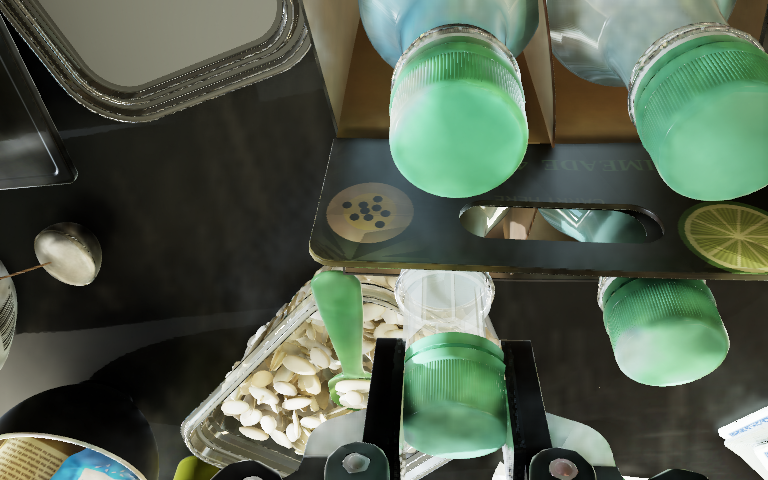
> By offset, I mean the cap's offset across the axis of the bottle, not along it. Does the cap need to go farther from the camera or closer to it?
Closer to the camera, by 2 mm.

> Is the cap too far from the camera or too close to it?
Too far from the camera, by 2 mm.

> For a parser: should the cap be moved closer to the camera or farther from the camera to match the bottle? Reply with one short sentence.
It should be moved closer to the camera.

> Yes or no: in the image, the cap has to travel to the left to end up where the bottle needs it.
Yes

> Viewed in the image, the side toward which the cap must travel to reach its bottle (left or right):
Left

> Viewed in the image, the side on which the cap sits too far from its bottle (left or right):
Right

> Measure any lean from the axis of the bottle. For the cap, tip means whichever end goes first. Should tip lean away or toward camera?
away

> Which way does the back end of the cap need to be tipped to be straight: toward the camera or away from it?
The back end needs to be tipped toward the camera.
